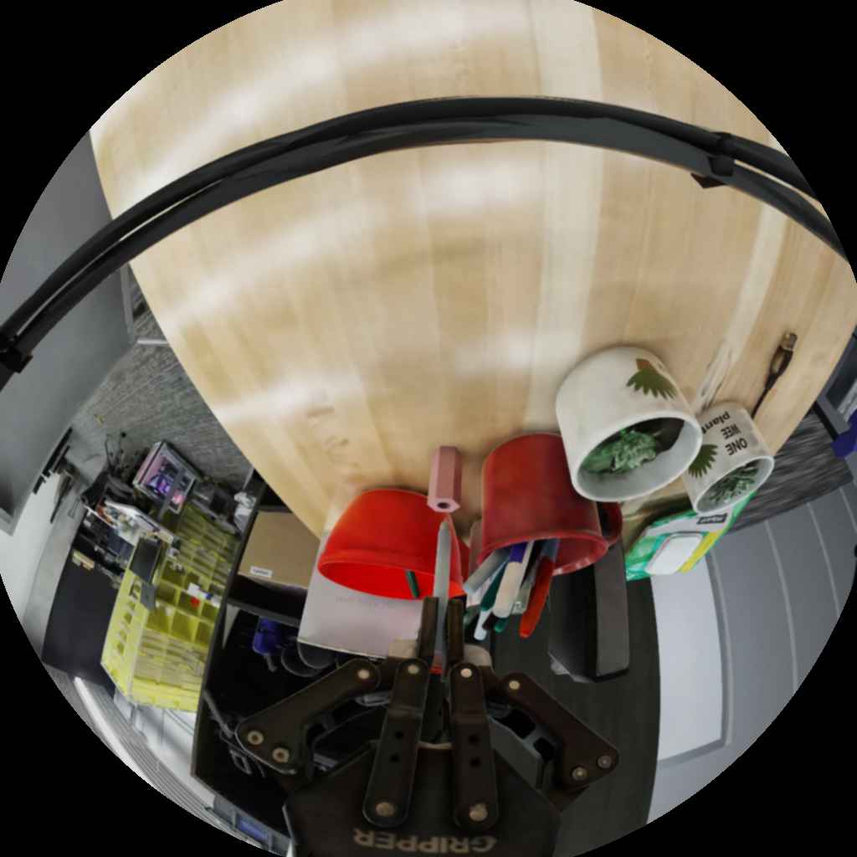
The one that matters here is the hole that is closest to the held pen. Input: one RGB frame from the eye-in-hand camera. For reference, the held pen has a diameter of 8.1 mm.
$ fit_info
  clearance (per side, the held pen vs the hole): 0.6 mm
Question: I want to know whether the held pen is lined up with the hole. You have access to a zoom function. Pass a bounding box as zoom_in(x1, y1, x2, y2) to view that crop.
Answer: zoom_in(410, 490, 510, 590)
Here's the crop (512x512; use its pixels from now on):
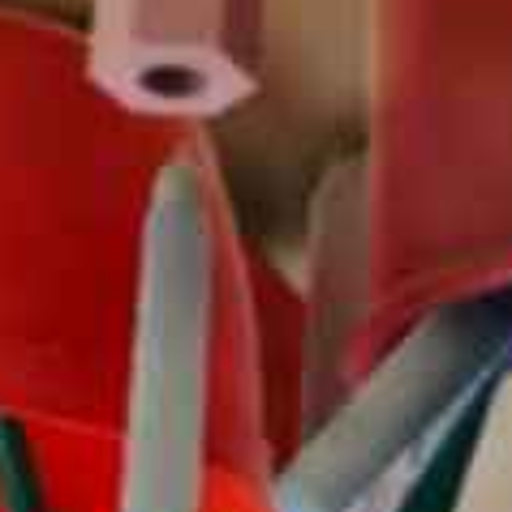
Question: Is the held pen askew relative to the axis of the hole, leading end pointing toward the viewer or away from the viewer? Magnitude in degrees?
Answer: away, 19.1°
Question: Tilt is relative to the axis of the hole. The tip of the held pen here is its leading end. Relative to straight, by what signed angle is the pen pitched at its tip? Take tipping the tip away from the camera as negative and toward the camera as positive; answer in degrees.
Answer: -19.1°
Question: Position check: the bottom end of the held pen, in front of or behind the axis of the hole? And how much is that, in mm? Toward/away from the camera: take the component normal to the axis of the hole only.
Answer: in front, 2.0 mm
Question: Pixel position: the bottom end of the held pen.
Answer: (184, 142)
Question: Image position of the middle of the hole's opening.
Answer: (173, 81)
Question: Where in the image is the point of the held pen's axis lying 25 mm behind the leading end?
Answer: (175, 289)
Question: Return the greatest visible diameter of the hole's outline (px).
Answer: 70 px
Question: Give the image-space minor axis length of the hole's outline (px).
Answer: 32 px
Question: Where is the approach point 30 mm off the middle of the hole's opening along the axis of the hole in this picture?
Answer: (156, 289)
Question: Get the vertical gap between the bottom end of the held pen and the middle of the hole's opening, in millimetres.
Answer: 9.9 mm
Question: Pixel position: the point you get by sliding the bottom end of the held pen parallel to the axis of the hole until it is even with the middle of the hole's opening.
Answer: (188, 75)
